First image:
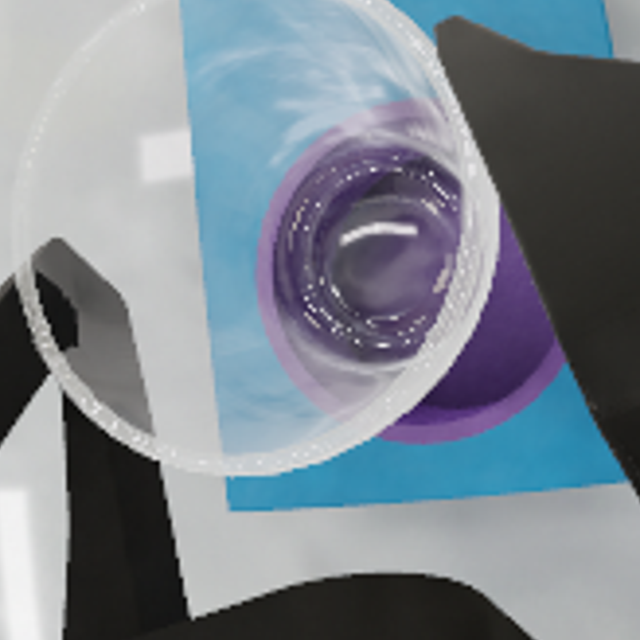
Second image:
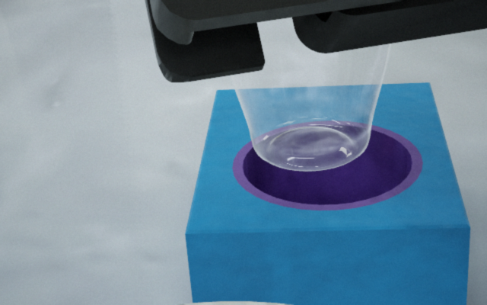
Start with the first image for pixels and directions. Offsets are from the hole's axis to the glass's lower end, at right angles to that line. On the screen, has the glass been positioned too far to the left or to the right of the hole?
It has been positioned too far to the left.

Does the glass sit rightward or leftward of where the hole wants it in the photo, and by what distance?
Leftward, 4.8 mm

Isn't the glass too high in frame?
Yes

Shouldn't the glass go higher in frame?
No
